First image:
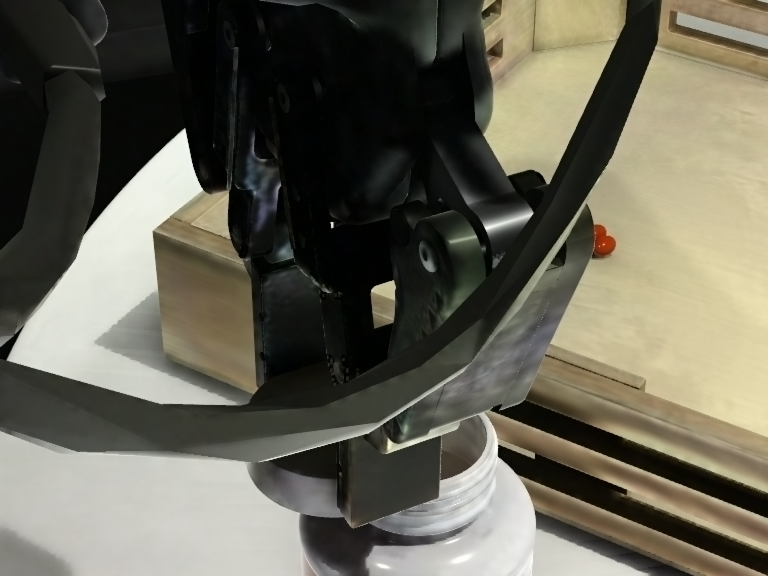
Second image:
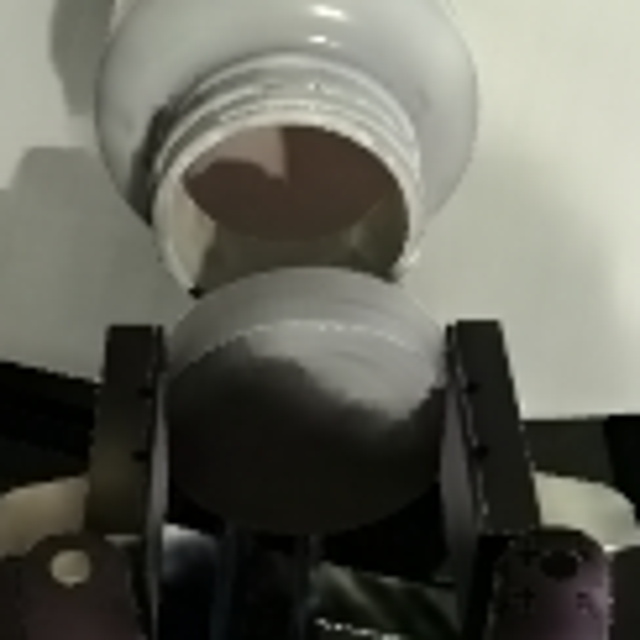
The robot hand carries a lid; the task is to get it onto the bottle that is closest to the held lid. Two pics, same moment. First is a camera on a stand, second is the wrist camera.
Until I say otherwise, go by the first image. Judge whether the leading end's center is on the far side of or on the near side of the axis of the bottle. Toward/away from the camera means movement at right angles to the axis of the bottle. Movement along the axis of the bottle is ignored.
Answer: Near side

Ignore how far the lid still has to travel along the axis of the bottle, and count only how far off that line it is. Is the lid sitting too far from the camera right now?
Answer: No

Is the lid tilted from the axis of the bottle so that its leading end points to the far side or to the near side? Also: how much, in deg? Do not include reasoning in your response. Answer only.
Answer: 0°
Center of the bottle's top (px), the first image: (418, 435)
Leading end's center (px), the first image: (335, 454)
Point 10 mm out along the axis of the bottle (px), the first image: (418, 401)
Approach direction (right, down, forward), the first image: [0.00, 0.80, 0.60]
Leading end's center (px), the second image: (305, 379)
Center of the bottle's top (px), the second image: (286, 226)
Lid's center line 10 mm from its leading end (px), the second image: (306, 431)
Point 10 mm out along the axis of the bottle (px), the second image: (287, 274)
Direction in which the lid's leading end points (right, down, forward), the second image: [0.06, -0.47, 0.88]
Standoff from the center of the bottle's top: 5.3 mm
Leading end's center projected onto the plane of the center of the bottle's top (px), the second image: (304, 354)
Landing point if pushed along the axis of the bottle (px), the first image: (336, 471)

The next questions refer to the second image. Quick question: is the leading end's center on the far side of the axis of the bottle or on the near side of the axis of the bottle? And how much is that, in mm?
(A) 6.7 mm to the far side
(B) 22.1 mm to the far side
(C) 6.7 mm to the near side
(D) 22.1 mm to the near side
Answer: B

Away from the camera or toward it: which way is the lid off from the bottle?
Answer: away
